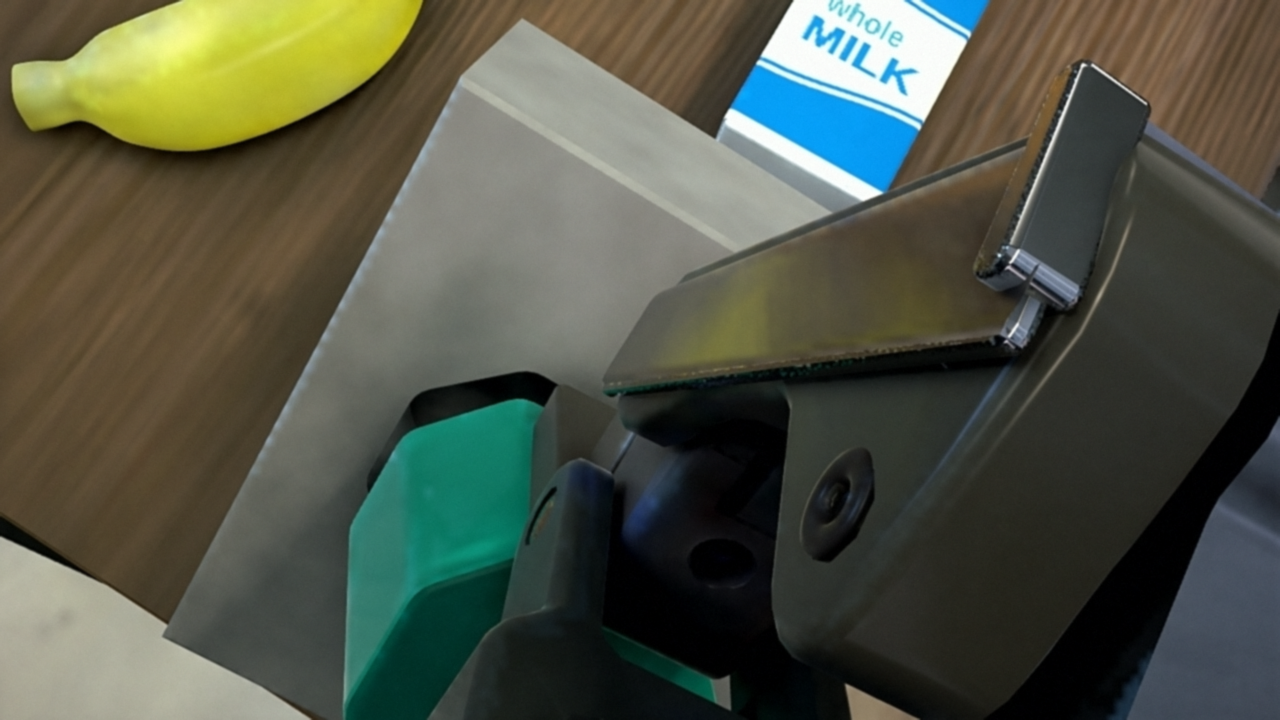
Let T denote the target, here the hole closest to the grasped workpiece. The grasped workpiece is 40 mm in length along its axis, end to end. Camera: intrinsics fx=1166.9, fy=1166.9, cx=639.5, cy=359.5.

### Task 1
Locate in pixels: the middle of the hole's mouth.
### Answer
[513, 507]

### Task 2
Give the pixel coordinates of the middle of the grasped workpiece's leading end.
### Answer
[499, 535]

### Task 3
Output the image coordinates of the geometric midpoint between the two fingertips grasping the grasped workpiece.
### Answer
[534, 580]

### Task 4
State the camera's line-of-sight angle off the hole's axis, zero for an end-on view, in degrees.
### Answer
34 degrees

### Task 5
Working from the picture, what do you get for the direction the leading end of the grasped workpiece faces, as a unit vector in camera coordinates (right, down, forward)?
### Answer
[-0.22, -0.34, 0.92]

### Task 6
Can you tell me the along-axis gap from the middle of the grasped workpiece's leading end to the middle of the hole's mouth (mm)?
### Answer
7.4 mm

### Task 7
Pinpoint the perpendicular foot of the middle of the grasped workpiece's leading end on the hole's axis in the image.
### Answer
[504, 536]

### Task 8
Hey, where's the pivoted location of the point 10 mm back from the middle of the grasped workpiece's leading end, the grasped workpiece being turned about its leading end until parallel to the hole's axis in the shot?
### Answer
[485, 579]

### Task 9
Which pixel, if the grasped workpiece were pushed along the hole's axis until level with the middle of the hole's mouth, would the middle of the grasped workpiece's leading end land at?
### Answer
[509, 506]

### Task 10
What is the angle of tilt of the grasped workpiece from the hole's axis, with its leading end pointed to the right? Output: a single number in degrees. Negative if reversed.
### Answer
-15

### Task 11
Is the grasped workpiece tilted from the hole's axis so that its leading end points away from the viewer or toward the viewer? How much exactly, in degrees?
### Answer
away, 10 degrees

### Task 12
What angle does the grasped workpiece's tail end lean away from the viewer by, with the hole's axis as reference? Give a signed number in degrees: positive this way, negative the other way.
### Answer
-10

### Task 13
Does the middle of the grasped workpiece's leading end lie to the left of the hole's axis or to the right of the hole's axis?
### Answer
left

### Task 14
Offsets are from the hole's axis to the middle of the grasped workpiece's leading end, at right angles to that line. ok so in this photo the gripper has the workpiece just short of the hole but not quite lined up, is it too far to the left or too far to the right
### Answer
too far to the left
